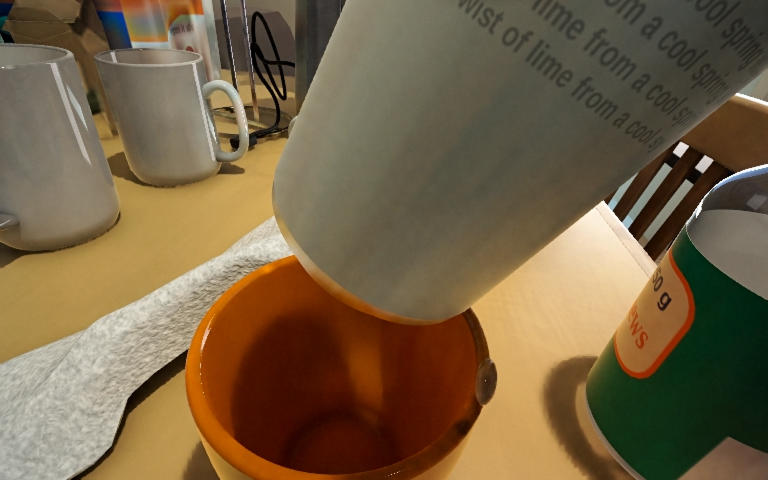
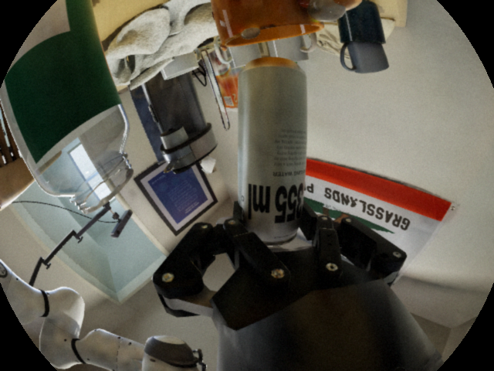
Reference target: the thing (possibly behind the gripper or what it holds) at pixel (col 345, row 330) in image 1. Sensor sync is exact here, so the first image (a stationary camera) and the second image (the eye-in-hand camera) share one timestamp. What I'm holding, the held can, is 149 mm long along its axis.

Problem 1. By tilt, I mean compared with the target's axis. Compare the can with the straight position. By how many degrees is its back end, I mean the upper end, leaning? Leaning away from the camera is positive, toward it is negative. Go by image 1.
-10°
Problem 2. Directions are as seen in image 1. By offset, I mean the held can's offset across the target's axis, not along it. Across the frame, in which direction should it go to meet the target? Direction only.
left
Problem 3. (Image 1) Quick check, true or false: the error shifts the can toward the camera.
False
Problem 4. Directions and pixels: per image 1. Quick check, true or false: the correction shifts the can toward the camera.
True
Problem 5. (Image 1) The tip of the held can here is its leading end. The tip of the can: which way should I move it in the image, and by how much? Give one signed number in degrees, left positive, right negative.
-25°
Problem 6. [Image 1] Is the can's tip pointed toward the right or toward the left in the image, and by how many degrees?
Toward the left, 25°
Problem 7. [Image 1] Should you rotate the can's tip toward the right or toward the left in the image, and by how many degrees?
Toward the right, 25°
